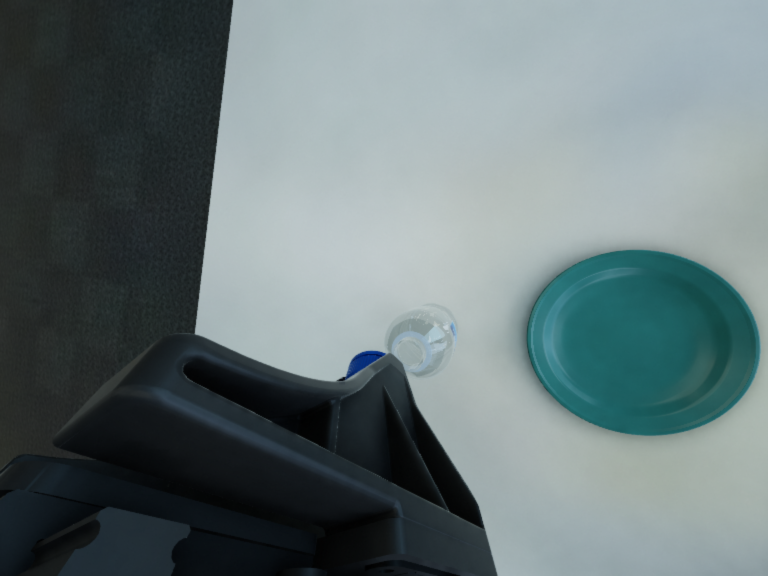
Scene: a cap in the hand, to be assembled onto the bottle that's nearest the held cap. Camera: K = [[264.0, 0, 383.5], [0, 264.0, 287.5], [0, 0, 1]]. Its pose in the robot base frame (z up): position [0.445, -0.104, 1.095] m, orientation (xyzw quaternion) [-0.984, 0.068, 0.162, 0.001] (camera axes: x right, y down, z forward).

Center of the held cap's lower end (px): (374, 371)
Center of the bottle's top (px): (407, 356)
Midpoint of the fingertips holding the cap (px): (369, 371)
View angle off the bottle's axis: 21°
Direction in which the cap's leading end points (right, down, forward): [0.11, -0.43, 0.90]
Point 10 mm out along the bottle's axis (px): (403, 359)
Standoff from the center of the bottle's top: 48.0 mm
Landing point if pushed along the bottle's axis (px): (397, 350)

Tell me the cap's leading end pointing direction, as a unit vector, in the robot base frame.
[-0.12, 0.43, -0.89]

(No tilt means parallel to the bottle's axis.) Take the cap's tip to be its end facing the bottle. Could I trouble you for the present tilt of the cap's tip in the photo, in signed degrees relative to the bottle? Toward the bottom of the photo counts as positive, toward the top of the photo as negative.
-24°

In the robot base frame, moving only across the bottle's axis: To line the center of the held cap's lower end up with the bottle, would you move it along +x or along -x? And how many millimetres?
6.8 mm +x

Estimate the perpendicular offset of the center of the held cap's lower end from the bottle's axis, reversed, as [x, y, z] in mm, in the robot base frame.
[6.8, -4.4, 0.0]

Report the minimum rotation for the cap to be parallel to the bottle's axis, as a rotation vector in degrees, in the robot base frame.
[-26, -7, 0]

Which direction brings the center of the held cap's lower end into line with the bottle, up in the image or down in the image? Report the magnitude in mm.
3.4 mm down
